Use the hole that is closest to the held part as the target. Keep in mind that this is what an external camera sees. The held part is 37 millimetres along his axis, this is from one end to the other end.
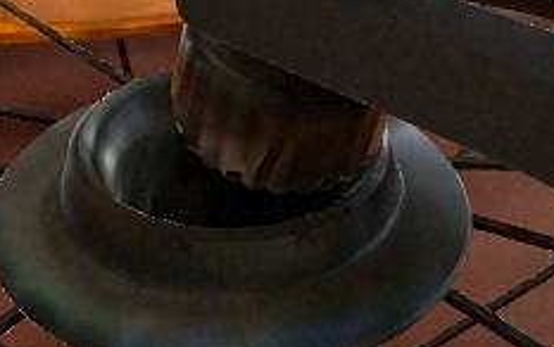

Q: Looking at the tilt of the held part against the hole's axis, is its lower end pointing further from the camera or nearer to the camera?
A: further
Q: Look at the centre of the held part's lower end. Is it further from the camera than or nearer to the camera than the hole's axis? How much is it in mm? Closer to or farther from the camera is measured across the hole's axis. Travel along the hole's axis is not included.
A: nearer, 4.7 mm
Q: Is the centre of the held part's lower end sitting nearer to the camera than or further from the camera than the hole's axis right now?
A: nearer
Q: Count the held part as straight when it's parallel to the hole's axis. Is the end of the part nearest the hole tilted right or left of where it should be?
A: left
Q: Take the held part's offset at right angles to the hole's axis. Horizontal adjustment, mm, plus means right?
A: -4.9 mm
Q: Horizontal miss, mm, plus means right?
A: 4.9 mm
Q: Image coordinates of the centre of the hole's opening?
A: (231, 134)
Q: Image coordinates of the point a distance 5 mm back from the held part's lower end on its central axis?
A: (281, 93)
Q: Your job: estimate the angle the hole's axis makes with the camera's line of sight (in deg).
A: 57°
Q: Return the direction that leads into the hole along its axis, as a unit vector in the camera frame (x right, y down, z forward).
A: [-0.02, 0.83, 0.56]
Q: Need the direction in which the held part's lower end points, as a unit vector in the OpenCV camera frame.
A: [-0.20, 0.71, 0.68]
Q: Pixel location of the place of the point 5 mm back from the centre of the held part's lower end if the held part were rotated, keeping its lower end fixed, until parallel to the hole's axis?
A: (273, 88)
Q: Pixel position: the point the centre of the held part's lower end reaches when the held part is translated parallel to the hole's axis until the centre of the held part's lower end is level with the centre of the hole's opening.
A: (272, 156)
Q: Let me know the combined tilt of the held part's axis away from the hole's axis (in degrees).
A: 14°
